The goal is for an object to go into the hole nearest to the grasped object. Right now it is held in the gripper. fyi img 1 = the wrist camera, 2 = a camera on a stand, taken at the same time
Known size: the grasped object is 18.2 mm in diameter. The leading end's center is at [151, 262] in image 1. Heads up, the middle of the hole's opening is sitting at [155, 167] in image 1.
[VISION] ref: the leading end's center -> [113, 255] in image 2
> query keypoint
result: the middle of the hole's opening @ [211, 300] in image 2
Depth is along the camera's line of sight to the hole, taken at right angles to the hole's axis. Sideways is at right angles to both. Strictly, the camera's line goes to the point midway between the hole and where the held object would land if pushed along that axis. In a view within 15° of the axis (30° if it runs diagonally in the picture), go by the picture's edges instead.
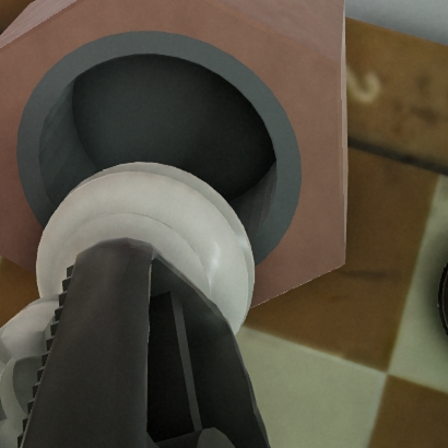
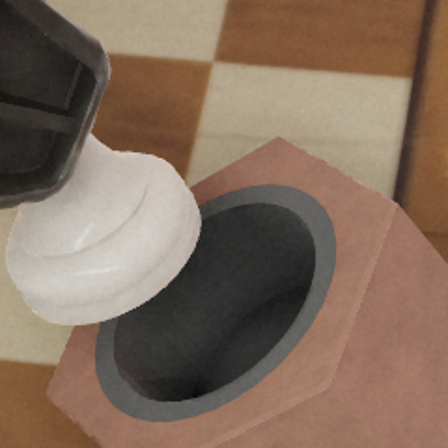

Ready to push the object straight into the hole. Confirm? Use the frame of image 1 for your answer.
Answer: Not yet. Swing the object's rear end 7° right and 8° farther from the camera, pivoting on its leading end. Shift the object 3 mm left and 3 mm closer to the camera. Then push it straight in.
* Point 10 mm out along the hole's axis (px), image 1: [134, 217]
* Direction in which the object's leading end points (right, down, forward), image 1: [0.30, -0.15, 0.94]
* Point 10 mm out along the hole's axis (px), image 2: [152, 238]
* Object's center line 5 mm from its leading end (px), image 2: [89, 217]
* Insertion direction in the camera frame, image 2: [0.57, 0.51, 0.65]
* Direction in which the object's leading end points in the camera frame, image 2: [0.42, 0.62, 0.66]
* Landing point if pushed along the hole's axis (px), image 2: [183, 327]
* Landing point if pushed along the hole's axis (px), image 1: [172, 199]

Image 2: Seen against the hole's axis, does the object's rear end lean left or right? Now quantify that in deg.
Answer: 11° right

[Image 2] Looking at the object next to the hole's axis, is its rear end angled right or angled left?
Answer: Right
